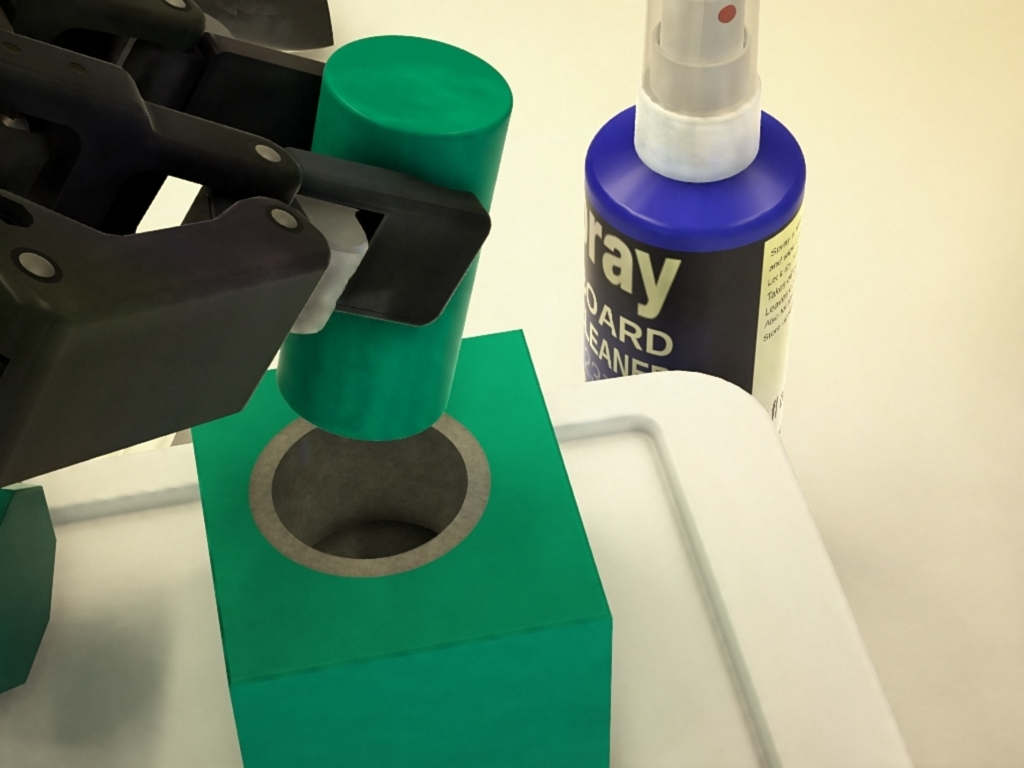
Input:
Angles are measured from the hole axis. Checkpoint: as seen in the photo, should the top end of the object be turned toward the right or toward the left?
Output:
left
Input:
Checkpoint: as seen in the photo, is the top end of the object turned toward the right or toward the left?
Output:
right
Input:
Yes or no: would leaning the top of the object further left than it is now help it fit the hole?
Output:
yes
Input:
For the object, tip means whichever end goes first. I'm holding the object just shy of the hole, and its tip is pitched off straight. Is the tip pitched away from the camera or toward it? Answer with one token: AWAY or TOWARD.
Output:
TOWARD
